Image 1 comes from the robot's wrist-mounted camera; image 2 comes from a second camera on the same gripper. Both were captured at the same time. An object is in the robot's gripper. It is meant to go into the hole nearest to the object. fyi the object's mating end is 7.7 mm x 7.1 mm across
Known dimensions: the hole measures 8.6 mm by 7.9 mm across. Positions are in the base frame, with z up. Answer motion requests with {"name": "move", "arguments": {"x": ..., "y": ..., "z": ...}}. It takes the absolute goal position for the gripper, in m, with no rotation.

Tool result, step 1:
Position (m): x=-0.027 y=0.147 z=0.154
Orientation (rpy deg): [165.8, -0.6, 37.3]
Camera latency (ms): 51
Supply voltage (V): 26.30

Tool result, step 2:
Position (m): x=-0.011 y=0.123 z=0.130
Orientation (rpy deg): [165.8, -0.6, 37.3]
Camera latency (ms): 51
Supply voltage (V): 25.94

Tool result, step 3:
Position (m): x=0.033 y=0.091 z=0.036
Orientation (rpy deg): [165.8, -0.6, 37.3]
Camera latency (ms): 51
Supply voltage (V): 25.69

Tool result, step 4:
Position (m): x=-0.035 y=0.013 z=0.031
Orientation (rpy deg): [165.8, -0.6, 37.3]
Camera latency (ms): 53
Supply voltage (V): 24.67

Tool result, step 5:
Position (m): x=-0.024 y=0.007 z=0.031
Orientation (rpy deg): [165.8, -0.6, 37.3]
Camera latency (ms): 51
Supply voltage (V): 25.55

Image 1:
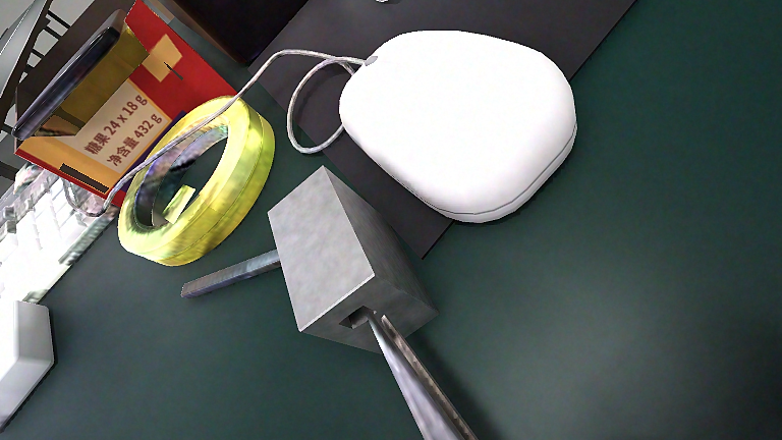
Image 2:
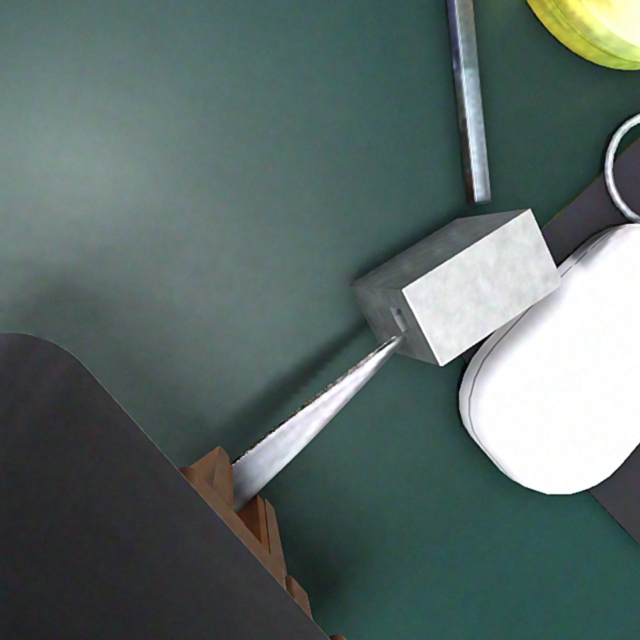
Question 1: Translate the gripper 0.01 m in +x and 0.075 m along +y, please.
{"name": "move", "arguments": {"x": -0.014, "y": 0.082, "z": 0.031}}
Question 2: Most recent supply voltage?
25.55 V
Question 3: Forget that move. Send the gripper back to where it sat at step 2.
{"name": "move", "arguments": {"x": -0.011, "y": 0.123, "z": 0.130}}
